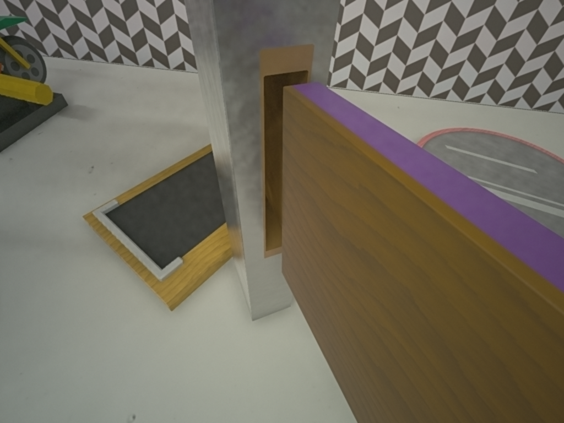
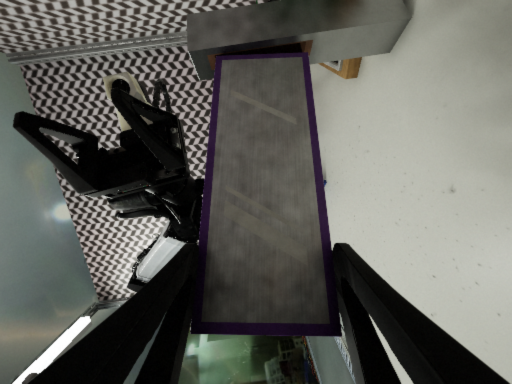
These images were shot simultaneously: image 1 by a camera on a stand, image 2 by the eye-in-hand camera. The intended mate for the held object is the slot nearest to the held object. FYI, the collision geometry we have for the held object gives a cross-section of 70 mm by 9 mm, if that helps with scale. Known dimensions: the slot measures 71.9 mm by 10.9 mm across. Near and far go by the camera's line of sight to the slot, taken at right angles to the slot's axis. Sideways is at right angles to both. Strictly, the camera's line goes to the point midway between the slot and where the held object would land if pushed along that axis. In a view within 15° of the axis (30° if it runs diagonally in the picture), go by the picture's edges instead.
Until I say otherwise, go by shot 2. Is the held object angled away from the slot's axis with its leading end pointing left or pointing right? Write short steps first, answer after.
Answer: Leading end at [261, 59]
50 mm back along its center line: [262, 111]
If it were straight, that would be at [271, 111]
The difference has a component of 8.8 px left
At about 1.44 px/mm, that's 8.8 / 1.44 = 6.1 mm
Its rear end leans asin(6.1 / 50) = 7° that way, so its leading end points right
So: Right
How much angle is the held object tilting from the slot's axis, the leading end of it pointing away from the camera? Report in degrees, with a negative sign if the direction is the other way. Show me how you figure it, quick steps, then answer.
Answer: If it were straight, the held object would be seen about 38° from end-on
It's seen about 37° from end-on
Its rear end leans 38 - 37 = 1° closer to the camera, so its leading end points farther from the camera
So: 1
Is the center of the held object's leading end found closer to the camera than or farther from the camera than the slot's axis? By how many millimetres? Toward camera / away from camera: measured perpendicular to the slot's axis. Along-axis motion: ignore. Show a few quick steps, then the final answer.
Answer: Shot 2: leading end at [261, 59], slot at [260, 55]
Shot 1: leading end at [295, 201], slot at [280, 187]
Let g be the gap along the axis, d the offset away from shot 2's camera, and s the offset to the right in shot 2
s ≈ 0.6 mm
In shot 2 it looks 2.8 mm out along the axis: 0.61 g + 0.8 d = 2.8
In shot 1 it looks 6.1 mm out along the axis: 0.76 g - 0.16 d + 0.63 s = 6.1
Solving: g = 7.1 mm, d = -1.9 mm
So: 1.9 mm closer
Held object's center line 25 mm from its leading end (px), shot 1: [337, 261]
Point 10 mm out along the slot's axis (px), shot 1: [293, 209]
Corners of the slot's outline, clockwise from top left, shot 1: [263, 76], [308, 69], [289, 243], [265, 251]
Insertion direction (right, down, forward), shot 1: [-0.37, -0.72, 0.59]
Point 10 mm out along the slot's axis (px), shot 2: [261, 64]
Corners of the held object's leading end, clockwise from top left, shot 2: [216, 55], [308, 51], [305, 63], [218, 66]
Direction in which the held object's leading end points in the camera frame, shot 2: [0.00, -0.95, 0.32]
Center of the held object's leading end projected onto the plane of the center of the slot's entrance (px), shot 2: [260, 53]
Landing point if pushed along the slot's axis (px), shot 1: [286, 186]
